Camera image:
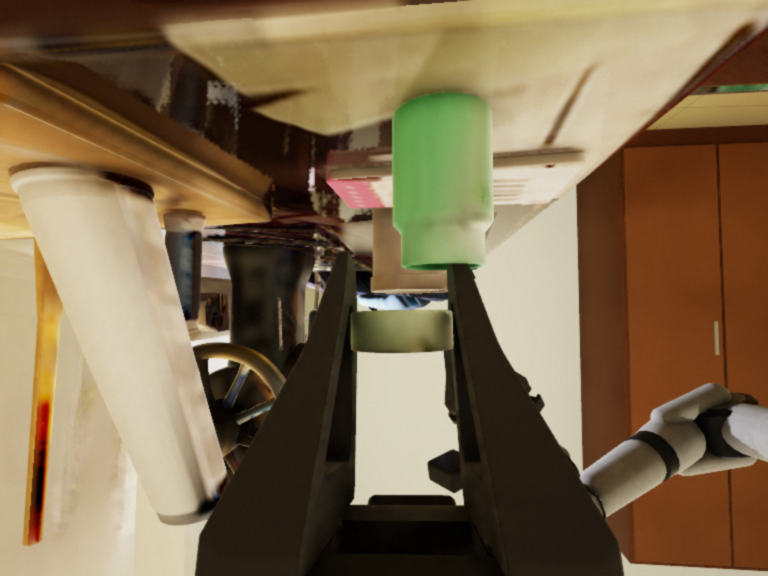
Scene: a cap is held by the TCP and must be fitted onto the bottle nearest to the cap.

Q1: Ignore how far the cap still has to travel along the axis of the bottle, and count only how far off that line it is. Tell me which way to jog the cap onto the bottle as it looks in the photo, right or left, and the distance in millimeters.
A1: Right, 12.3 millimeters

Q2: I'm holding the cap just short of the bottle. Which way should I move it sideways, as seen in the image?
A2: Right.

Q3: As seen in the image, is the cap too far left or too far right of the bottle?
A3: Too far left

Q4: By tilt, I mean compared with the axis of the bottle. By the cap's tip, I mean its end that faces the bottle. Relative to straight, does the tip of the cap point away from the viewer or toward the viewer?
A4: away

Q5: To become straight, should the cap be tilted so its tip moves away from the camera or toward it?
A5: It should be tilted so its tip moves toward the camera.

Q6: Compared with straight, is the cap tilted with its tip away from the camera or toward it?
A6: It's tilted with its tip away from the camera.
